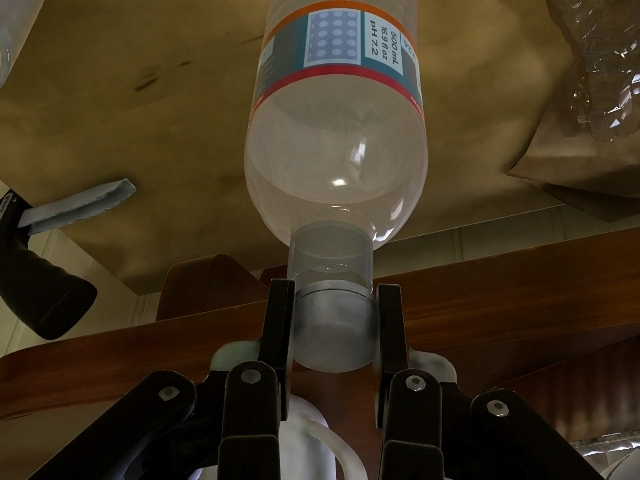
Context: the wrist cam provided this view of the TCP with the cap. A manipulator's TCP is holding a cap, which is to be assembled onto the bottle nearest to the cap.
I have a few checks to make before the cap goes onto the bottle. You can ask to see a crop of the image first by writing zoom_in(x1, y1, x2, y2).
zoom_in(240, 220, 410, 390)
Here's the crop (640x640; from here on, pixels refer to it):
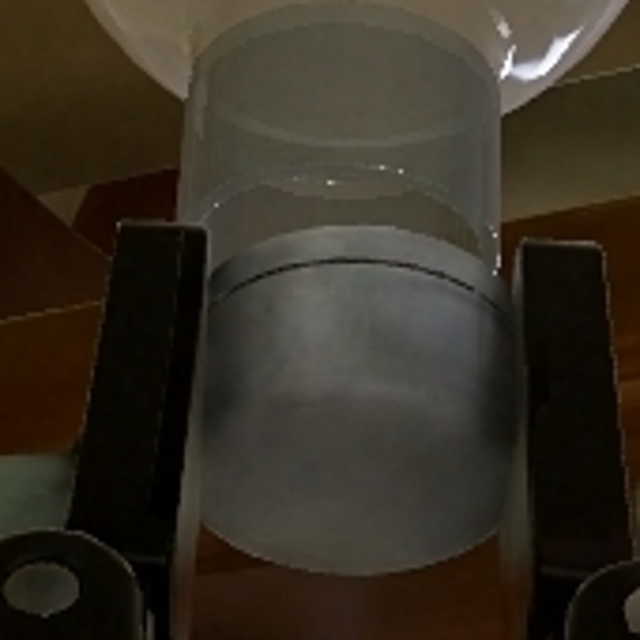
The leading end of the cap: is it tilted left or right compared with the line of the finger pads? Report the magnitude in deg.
1.0° left
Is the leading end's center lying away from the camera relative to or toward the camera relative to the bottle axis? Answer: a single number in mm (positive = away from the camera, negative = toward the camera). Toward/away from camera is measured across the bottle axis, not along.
2.6
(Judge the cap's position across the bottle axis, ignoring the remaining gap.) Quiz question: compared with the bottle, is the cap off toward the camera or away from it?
Away from it
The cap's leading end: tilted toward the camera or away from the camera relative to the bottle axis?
away
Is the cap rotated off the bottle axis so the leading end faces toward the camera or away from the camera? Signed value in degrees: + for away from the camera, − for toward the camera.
6.4
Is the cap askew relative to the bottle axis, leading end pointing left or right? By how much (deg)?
1.3° left
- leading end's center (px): [354, 327]
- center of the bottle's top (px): [336, 258]
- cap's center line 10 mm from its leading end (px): [353, 432]
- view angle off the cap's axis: 52.4°
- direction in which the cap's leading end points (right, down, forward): [0.03, -0.73, 0.69]
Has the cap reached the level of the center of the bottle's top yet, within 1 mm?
no
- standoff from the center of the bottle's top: 4.7 mm
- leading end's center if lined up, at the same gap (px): [333, 309]
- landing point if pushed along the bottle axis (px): [356, 277]
